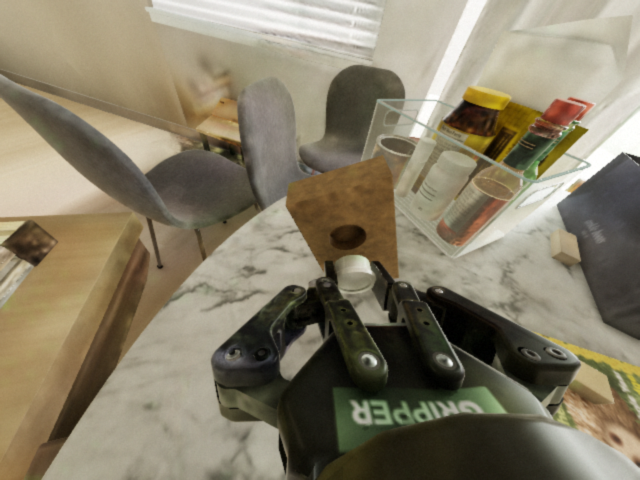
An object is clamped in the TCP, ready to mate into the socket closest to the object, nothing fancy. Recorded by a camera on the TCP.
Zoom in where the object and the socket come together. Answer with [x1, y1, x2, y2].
[300, 200, 400, 300]
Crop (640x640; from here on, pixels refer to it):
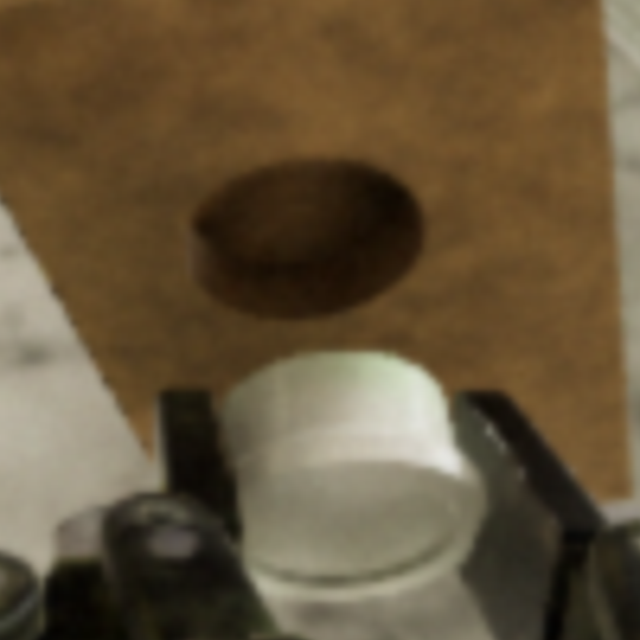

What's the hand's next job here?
Move the object 14.3 mm closer to the camera. Then guide it straight in.

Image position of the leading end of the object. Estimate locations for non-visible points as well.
[329, 417]

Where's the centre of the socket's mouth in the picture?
[303, 244]

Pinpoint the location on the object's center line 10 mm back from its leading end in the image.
[339, 486]

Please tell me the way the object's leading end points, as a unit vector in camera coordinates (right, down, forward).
[-0.02, -0.76, 0.65]

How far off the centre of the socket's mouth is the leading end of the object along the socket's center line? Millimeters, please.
17.1 mm

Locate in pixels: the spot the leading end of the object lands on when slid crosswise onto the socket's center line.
[319, 350]

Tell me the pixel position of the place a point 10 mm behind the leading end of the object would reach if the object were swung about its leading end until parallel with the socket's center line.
[339, 485]

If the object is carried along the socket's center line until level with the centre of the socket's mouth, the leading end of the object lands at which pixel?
[314, 313]
